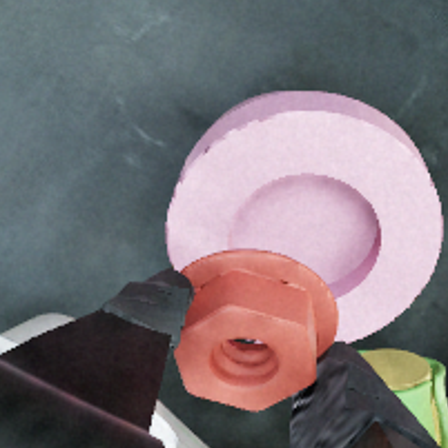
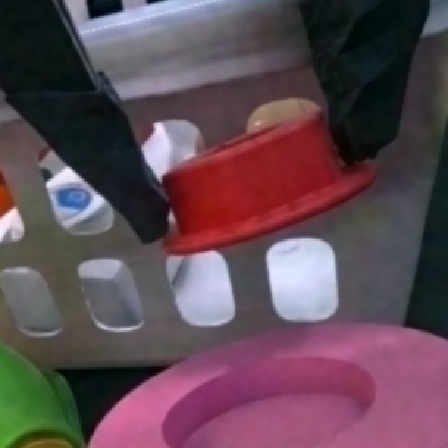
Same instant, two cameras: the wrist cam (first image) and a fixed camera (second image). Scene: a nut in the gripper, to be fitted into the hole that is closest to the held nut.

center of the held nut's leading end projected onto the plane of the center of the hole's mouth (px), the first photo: [256, 240]
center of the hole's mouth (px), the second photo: [262, 405]
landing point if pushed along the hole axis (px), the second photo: [314, 376]
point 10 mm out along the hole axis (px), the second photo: [245, 354]
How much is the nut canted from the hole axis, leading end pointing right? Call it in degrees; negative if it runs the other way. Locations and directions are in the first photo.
1
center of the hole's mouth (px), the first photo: [304, 243]
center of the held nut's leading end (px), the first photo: [248, 318]
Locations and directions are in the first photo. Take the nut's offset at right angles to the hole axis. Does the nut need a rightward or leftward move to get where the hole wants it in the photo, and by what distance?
Rightward, 11 mm
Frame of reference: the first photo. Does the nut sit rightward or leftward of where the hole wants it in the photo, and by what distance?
Leftward, 11 mm
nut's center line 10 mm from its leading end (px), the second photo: [244, 158]
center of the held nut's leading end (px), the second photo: [265, 215]
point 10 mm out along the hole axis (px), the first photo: [305, 266]
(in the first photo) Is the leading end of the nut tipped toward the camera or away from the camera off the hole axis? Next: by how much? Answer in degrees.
toward, 5 degrees
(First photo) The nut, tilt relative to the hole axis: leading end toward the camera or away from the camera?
toward
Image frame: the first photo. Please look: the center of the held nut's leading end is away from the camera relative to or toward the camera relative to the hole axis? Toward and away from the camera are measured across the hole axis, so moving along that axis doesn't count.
toward
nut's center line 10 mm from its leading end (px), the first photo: [244, 353]
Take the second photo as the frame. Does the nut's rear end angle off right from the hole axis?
no
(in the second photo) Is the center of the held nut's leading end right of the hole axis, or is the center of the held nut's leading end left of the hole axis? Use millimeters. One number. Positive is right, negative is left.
10
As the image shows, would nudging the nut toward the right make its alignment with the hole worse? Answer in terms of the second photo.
Yes
